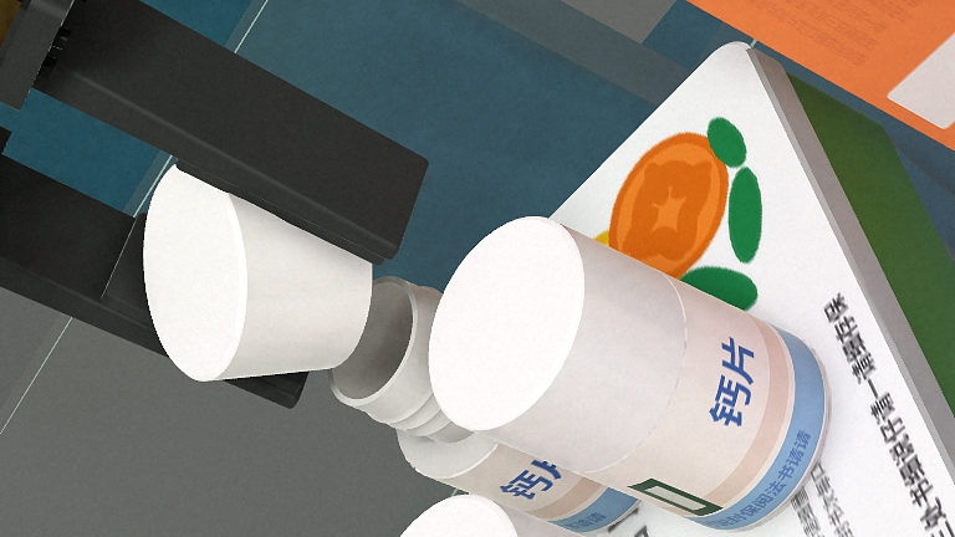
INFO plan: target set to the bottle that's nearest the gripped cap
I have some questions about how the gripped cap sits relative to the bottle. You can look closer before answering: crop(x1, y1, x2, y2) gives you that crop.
crop(150, 110, 570, 530)
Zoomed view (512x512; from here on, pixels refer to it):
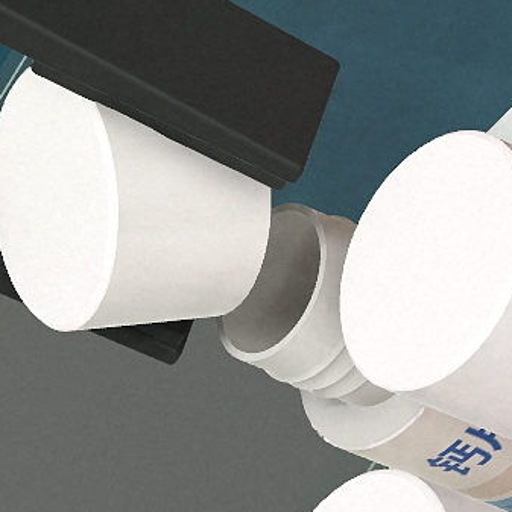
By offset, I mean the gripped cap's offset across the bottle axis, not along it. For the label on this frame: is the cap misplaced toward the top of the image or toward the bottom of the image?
Top
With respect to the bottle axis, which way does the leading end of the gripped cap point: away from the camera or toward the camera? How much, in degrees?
toward, 2°
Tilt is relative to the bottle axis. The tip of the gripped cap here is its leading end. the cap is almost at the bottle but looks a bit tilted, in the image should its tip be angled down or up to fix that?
its tip should be angled down.
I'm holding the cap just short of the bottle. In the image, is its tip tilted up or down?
Up
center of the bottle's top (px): (270, 281)
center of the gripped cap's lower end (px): (205, 184)
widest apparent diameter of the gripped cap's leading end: 265 px
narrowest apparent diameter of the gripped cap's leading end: 128 px
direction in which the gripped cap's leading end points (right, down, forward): [0.85, -0.07, 0.53]
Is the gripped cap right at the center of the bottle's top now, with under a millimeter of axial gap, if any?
no
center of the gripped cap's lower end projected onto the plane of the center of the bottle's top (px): (297, 224)
